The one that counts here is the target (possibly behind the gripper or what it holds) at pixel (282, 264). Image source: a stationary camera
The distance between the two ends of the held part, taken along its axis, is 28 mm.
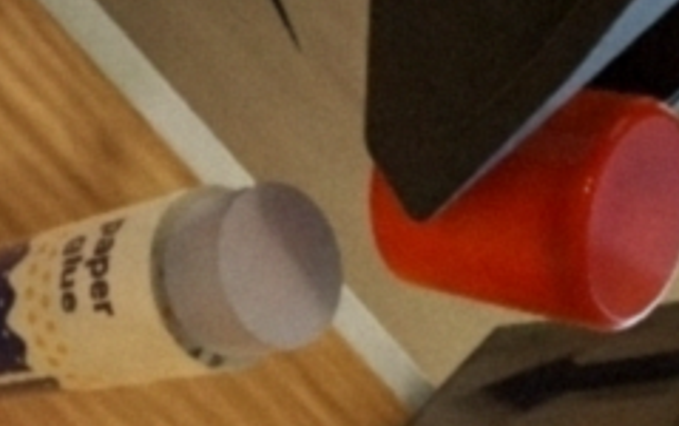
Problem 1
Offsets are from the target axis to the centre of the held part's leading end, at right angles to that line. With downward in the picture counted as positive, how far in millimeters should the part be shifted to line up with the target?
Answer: +5.9 mm
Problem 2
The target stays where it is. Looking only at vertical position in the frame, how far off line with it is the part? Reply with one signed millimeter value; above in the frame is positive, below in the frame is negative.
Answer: +5.9 mm
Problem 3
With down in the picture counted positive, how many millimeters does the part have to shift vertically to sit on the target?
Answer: 5.9 mm
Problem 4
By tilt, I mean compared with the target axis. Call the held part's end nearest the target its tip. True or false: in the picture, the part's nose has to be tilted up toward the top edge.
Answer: False
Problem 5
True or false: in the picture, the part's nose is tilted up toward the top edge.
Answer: True
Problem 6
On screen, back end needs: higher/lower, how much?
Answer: Higher, 20.0°
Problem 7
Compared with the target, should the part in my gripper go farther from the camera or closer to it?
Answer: It should go closer to the camera.
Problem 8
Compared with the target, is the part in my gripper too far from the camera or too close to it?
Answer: It's too far from the camera.
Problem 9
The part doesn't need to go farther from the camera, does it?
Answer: No, it doesn't.
